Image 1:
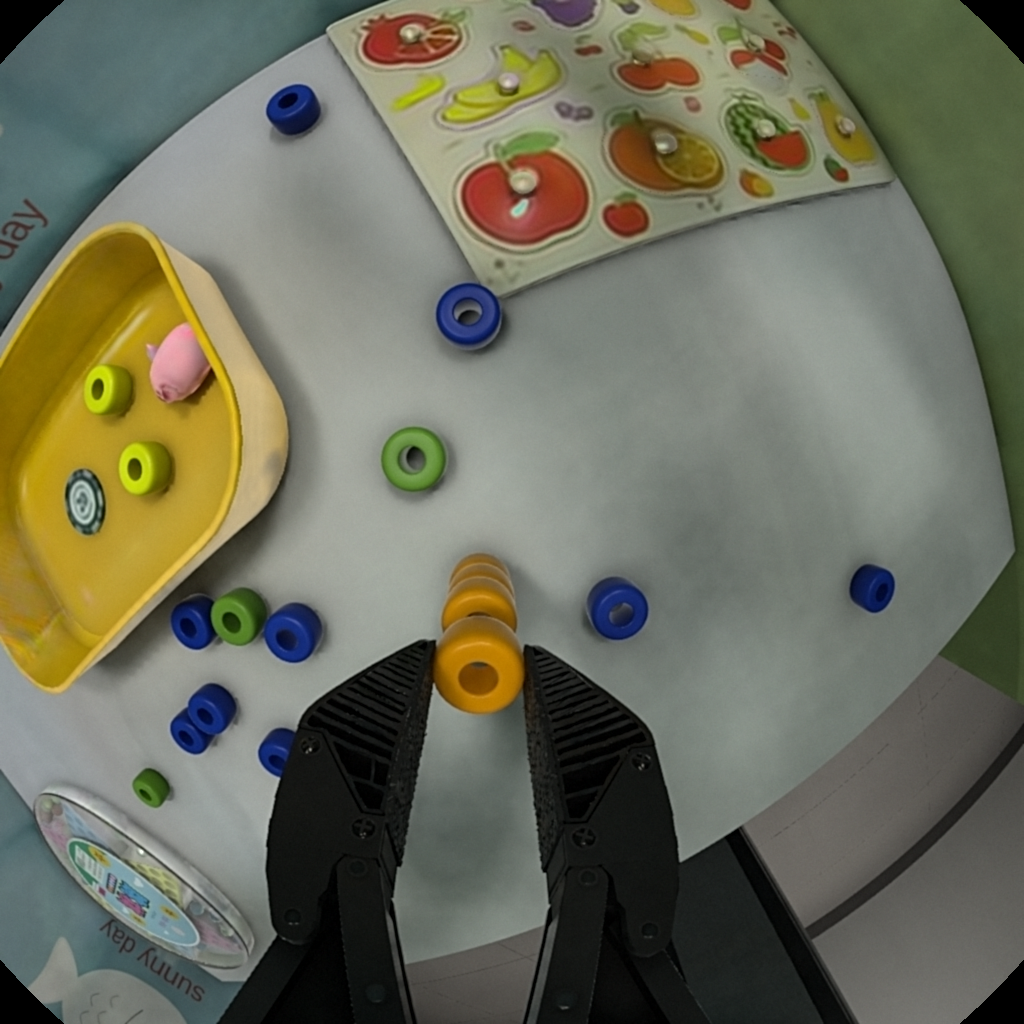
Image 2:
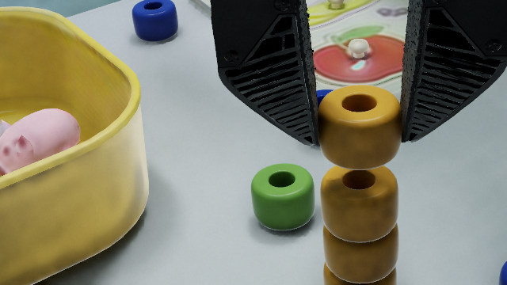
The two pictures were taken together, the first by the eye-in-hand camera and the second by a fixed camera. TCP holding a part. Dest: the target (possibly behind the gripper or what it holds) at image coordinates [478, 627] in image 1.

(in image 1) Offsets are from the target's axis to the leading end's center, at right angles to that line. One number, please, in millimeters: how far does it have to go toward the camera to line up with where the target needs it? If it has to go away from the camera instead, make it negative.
+2.5 mm
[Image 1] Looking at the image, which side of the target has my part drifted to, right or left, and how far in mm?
Right, 0.7 mm
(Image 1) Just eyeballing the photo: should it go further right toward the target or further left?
It should go further left.
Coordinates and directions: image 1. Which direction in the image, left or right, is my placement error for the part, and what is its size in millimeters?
Right, 0.7 mm
